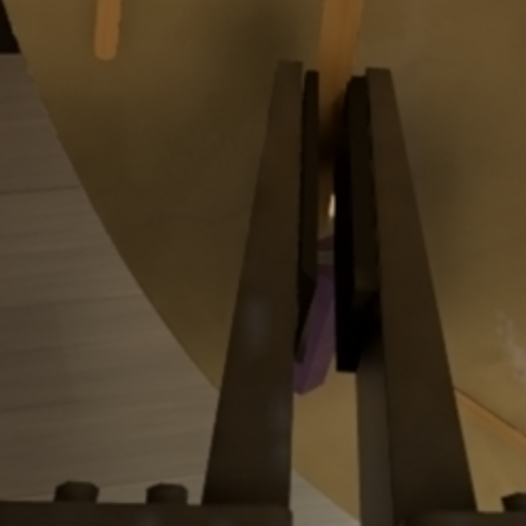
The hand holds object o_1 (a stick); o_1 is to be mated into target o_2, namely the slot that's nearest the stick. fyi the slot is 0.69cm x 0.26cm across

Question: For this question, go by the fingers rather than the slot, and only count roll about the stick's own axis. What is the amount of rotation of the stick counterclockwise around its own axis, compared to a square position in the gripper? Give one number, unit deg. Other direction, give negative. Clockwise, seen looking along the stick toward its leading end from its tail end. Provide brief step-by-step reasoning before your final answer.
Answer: Across its leading end, its midline runs from (301, 226) to (323, 231)
Square in the fingers, that would run from (301, 228) to (324, 229)
So it's rolled about 12° clockwise
=> -12

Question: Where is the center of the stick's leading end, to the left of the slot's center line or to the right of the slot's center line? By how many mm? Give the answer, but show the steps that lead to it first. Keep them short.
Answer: Leading end at (312, 229), slot at (335, 258)
Gap along the axis ≈ 11.0 mm
Pushed straight in, it lands at (304, 261)
Its miss has a component of 29.1 px left
Scale that way ≈ 4.77 px/mm
Offset = 29.1 / 4.77 = 6.1 mm
=> 6.1 mm left

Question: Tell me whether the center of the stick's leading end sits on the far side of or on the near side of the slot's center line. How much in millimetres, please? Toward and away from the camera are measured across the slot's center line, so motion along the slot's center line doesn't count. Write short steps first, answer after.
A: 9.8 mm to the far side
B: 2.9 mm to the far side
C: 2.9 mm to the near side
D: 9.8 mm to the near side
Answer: Leading end at (312, 229), slot at (335, 258)
Gap along the axis ≈ 11.0 mm
Pushed straight in, it lands at (304, 261)
Its miss has a component of 11.2 px to the near side
Scale that way ≈ 3.89 px/mm
Offset = 11.2 / 3.89 = 2.9 mm
=> C

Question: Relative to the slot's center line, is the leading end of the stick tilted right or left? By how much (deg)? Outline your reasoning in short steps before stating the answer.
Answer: Leading end at (312, 229)
50 mm back along its center line: (340, 26)
If it were straight, that would be at (364, 29)
The difference has a component of 23.9 px left
At about 6.58 px/mm, that's 23.9 / 6.58 = 3.6 mm
Its tail end leans asin(3.6 / 50) = 4° that way, so its leading end points right
=> 4° right

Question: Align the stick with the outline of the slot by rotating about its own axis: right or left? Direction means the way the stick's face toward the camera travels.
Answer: right

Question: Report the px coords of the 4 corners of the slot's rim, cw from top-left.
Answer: (318, 252), (351, 254), (352, 264), (319, 262)

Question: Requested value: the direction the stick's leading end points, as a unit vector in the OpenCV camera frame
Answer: [-0.12, 0.70, 0.70]

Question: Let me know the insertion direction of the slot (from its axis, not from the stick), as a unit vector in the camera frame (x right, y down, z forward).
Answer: [-0.19, 0.70, 0.69]

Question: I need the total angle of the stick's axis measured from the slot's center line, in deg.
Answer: 4
